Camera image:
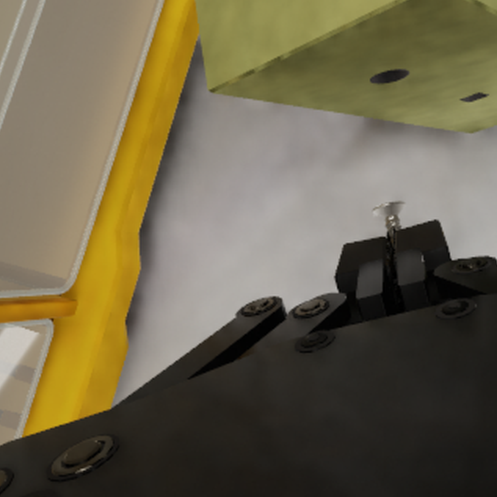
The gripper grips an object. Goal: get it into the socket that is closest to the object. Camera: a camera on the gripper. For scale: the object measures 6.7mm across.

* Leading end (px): (388, 206)
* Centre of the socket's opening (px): (389, 76)
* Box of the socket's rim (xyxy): [371, 69, 408, 83]
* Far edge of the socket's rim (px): (390, 82)
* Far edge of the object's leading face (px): (390, 209)
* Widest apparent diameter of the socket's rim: 37 px
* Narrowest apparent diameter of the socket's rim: 11 px
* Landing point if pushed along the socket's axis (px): (362, 78)

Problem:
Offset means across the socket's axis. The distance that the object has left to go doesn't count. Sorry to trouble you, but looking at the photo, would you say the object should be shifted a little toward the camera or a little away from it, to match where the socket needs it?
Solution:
away

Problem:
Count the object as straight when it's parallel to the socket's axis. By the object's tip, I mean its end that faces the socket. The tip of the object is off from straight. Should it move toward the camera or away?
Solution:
toward

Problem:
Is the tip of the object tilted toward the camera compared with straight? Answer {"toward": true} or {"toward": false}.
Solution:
{"toward": false}
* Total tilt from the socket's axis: 5.7 deg
